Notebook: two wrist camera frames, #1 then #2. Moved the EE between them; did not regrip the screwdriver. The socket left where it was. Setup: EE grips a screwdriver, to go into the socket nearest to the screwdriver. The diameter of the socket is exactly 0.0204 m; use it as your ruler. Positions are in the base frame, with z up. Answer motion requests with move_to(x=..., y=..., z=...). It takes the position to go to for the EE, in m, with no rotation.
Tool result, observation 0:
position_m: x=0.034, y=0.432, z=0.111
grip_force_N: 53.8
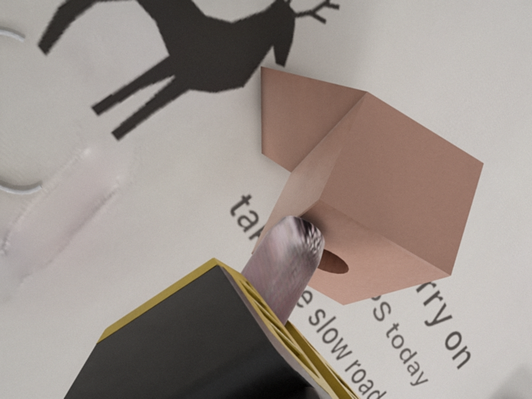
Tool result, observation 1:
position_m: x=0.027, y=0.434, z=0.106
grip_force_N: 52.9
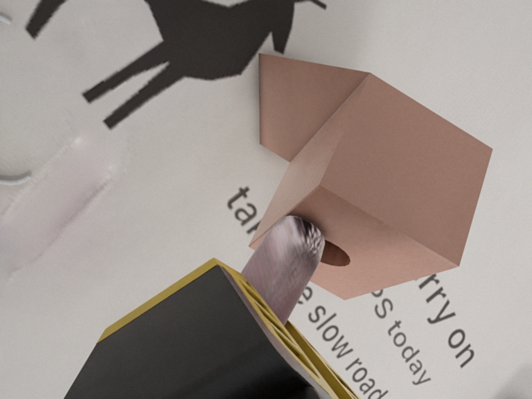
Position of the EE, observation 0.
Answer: x=0.034, y=0.432, z=0.111
